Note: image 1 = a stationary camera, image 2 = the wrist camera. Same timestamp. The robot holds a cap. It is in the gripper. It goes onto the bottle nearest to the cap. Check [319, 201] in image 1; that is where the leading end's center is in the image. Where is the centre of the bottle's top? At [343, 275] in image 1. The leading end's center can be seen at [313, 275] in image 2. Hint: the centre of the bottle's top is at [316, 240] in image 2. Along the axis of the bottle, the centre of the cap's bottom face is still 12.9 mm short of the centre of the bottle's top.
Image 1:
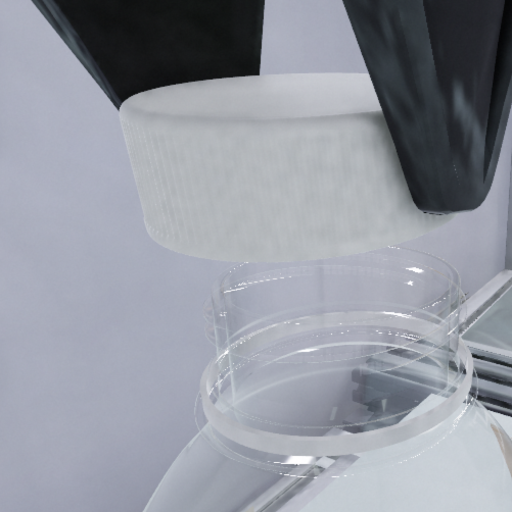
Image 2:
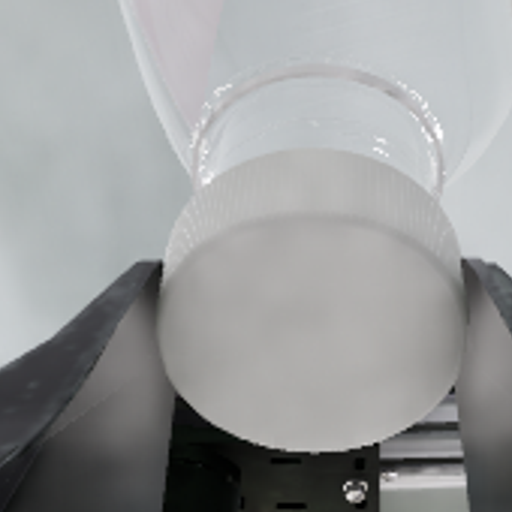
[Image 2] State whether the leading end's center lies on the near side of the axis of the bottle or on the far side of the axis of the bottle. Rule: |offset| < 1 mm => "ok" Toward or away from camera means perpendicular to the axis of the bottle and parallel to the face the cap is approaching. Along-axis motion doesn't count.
near side
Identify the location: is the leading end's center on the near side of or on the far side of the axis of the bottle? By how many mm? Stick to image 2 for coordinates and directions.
4.7 mm to the near side
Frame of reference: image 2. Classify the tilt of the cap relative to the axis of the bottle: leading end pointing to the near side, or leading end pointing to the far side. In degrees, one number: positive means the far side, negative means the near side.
7
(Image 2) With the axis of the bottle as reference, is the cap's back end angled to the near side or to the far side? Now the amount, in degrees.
7 deg to the near side
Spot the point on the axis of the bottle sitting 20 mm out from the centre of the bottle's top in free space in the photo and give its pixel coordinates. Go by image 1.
[339, 149]
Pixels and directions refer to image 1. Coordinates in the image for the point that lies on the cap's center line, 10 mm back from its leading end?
[309, 133]
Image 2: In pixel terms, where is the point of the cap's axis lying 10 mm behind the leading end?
[312, 319]
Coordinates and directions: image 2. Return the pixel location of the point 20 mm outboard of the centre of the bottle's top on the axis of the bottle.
[313, 333]
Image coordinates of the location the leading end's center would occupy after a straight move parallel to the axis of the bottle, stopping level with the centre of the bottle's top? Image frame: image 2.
[315, 217]
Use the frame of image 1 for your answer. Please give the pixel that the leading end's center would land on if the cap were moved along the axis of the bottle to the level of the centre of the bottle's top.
[322, 284]
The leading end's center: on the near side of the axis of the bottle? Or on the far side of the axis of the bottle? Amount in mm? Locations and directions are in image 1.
3.5 mm to the near side
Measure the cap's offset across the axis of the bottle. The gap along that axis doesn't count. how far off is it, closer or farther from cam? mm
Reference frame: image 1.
closer, 3.5 mm
